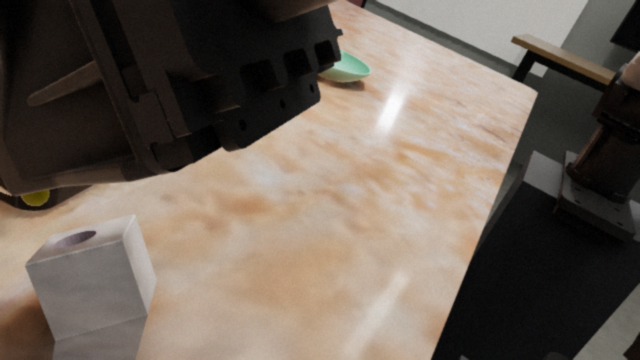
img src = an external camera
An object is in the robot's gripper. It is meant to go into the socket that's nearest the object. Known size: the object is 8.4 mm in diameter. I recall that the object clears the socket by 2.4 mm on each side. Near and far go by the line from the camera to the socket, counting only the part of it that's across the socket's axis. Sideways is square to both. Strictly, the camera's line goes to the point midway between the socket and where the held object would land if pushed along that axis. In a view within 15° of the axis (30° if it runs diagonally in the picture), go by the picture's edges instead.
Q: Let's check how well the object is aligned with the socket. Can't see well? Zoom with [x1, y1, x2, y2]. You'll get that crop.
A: [0, 150, 140, 290]
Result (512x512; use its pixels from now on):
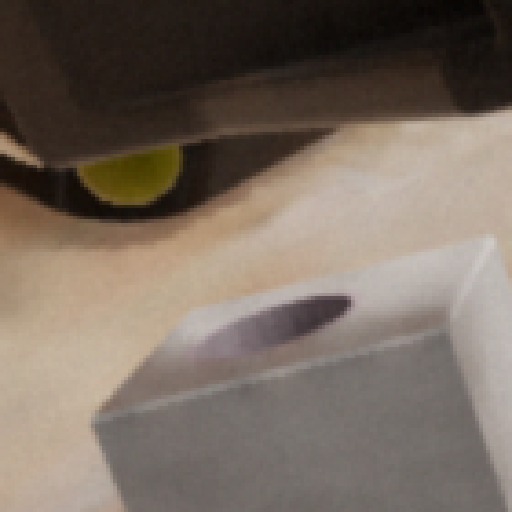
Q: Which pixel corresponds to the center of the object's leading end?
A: (146, 201)
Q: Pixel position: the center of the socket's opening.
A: (274, 326)
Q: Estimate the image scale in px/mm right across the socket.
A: 12.6
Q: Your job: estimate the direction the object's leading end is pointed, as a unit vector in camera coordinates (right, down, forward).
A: [0.21, 0.93, 0.29]
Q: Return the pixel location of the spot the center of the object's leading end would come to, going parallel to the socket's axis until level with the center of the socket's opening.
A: (198, 337)
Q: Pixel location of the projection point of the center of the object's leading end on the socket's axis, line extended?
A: (224, 188)
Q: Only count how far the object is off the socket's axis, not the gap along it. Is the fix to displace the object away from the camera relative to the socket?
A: No
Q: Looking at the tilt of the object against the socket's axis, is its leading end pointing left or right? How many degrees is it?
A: 1° right
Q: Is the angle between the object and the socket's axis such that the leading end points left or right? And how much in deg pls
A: 1° right
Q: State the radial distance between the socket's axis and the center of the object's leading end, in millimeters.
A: 8
